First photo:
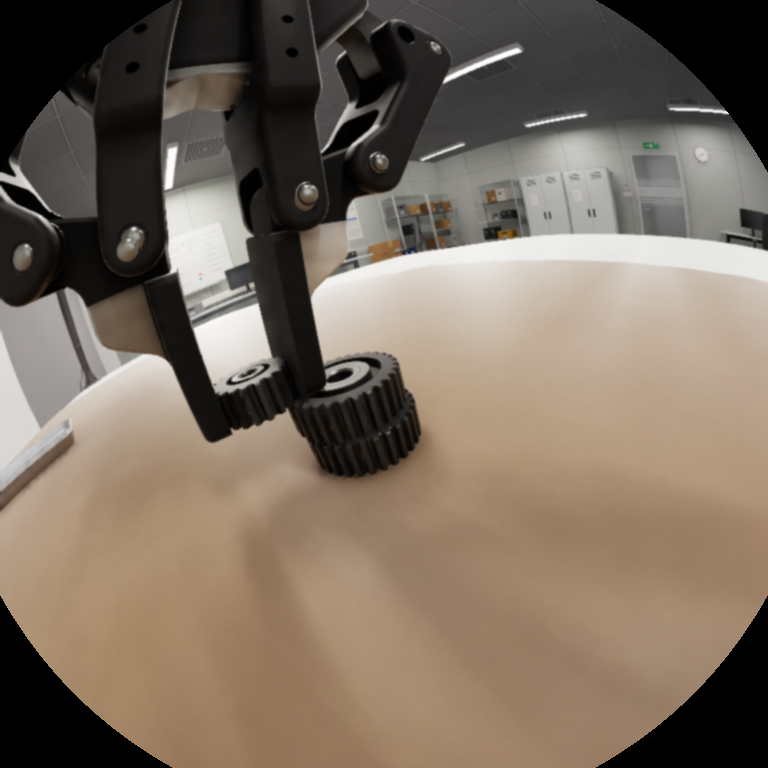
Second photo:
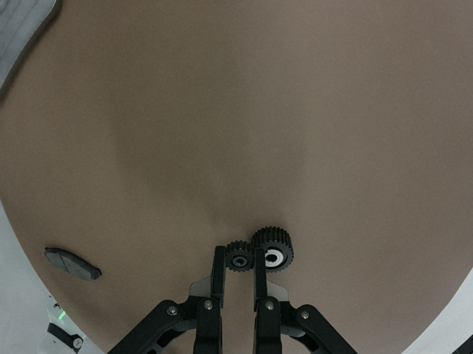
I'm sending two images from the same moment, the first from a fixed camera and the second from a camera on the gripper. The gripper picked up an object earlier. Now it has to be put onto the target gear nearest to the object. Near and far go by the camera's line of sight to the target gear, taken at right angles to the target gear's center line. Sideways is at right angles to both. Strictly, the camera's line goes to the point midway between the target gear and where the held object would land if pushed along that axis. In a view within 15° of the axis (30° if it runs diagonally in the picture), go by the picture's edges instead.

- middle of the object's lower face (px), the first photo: (261, 406)
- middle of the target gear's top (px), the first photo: (339, 375)
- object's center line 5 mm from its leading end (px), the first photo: (254, 389)
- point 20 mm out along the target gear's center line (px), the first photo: (316, 304)
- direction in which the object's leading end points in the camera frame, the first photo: [0.23, 0.89, 0.41]
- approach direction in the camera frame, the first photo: [0.24, 0.87, 0.42]
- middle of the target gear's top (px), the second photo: (271, 258)
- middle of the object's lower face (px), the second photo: (240, 252)
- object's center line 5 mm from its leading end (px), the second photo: (240, 257)
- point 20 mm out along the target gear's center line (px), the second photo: (272, 279)
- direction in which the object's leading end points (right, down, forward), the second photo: [0.07, -0.35, 0.93]
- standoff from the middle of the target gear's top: 0.4 mm
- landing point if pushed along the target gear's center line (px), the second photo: (240, 251)
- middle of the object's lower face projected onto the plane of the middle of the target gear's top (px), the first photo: (262, 407)
